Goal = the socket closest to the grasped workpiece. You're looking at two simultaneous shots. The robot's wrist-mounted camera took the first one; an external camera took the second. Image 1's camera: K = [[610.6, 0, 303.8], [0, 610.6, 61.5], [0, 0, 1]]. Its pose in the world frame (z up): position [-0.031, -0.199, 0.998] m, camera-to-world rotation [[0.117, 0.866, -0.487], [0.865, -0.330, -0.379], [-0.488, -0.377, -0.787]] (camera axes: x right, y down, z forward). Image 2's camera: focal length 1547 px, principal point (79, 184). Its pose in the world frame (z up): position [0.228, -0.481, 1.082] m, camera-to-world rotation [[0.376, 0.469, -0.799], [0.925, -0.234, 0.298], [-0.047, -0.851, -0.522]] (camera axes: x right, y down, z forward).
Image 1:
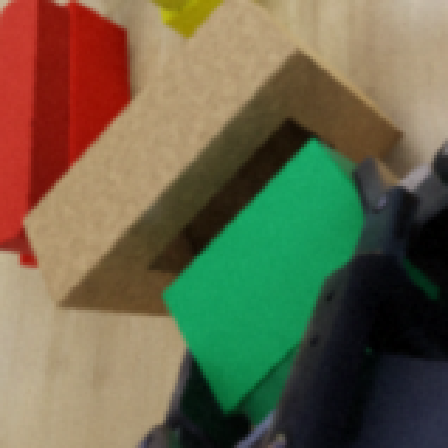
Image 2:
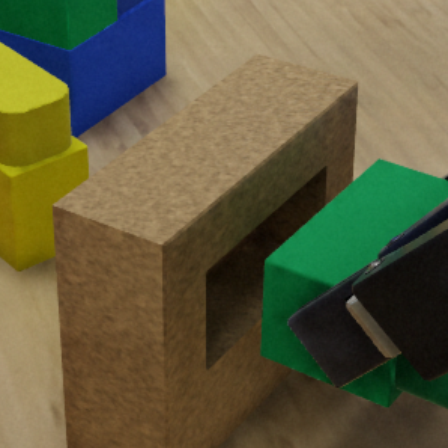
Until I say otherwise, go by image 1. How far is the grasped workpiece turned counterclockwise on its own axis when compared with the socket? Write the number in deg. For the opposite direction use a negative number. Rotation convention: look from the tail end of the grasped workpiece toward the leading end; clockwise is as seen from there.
-1

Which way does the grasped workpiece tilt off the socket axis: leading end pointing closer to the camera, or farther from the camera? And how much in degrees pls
closer, 1°

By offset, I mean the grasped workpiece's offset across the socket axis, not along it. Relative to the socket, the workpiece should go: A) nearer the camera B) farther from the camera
B

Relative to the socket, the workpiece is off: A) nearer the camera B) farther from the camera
A
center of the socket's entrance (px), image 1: (245, 204)
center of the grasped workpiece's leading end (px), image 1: (264, 226)
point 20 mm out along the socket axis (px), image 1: (277, 251)
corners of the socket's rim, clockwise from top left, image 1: (287, 117), (336, 146), (209, 279), (144, 269)
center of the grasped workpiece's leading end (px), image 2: (321, 254)
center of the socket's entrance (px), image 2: (268, 265)
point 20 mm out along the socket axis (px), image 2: (331, 287)
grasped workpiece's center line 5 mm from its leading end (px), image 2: (337, 259)
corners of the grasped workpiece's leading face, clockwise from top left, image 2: (264, 259), (379, 157), (371, 249), (259, 357)
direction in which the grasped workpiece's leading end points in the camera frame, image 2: [-0.80, -0.30, 0.52]
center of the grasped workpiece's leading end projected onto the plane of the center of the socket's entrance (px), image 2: (275, 238)
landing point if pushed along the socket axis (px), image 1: (240, 192)
